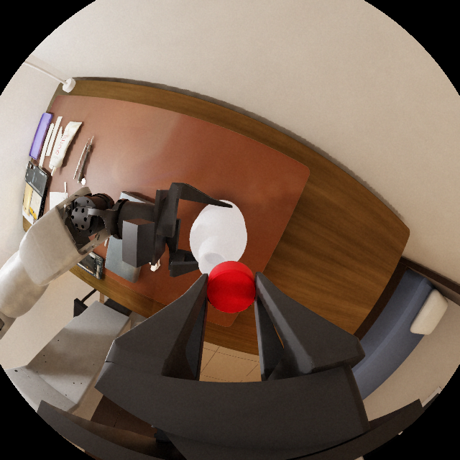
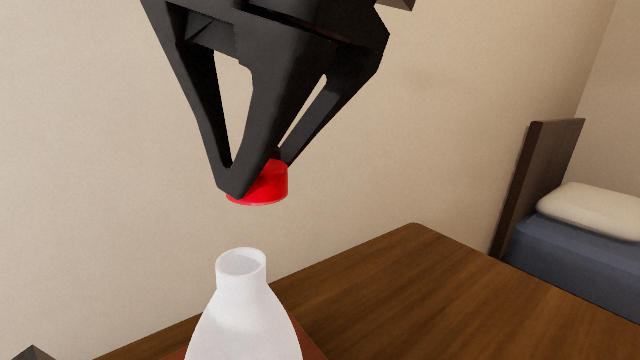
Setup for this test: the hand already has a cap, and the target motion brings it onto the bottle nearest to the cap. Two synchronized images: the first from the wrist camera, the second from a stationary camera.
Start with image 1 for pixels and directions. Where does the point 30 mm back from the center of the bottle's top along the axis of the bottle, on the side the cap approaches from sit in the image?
(209,282)
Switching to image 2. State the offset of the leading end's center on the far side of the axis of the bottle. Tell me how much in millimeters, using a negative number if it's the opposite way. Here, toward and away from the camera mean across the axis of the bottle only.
11.3
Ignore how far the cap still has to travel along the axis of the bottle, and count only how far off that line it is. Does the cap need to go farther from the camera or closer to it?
Closer to the camera, by 11.3 mm.
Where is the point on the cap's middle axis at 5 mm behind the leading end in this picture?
(257,184)
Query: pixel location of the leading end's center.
(257,193)
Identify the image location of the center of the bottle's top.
(241,260)
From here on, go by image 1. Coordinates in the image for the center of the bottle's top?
(213,265)
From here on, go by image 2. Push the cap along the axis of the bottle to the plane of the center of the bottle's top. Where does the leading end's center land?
(258,246)
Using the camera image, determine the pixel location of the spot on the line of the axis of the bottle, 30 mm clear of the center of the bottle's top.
(239,206)
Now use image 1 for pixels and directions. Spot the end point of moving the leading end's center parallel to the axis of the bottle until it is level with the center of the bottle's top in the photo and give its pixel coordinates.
(230,264)
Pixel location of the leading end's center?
(231,282)
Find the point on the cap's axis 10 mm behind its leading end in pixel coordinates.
(231,289)
